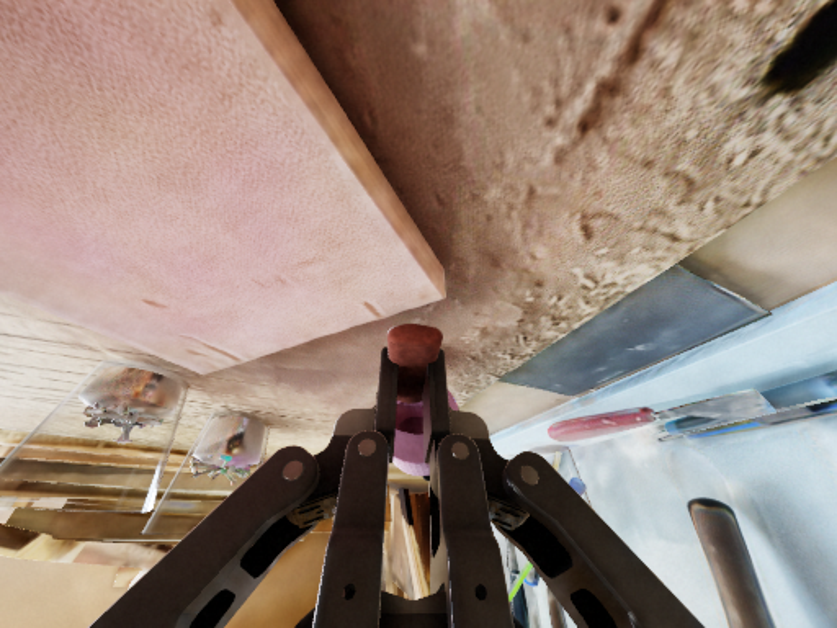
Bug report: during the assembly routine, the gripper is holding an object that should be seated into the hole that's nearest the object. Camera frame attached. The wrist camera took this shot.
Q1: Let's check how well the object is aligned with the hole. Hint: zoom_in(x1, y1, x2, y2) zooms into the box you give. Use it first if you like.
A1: zoom_in(310, 280, 480, 450)
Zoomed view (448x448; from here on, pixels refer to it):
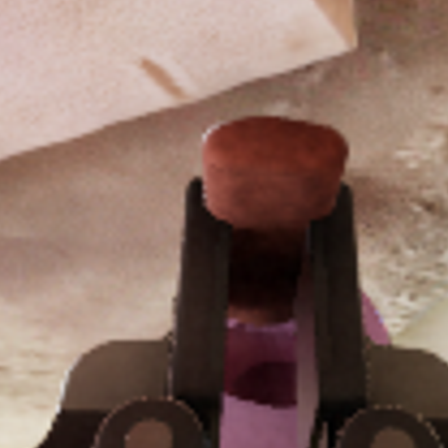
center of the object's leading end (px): [259, 296]
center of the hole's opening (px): [280, 360]
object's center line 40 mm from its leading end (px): [276, 142]
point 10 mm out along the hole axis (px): [276, 340]
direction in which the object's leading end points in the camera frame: [-0.08, 0.70, 0.71]
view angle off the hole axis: 18.5°
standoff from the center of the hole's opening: 0.73 cm
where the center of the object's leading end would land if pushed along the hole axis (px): [262, 312]
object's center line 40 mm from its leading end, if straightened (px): [232, 176]
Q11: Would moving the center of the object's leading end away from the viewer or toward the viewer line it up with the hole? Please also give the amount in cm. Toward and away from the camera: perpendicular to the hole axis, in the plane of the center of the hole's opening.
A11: toward, 0.90 cm
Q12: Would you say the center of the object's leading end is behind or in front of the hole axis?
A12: behind
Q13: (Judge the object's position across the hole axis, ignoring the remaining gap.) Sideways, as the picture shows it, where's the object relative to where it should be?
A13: Too far left
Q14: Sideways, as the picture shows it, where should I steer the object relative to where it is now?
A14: Further right
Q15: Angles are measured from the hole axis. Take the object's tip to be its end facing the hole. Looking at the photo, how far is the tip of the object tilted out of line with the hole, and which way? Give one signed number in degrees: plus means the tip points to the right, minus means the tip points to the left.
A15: -9.6°
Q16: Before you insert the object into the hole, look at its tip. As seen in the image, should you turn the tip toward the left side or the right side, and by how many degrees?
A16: The right side, 9.6 degrees
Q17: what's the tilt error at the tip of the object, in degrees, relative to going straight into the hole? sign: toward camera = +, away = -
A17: +6.0°
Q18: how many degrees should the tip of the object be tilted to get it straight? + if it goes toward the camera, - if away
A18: -6.0°
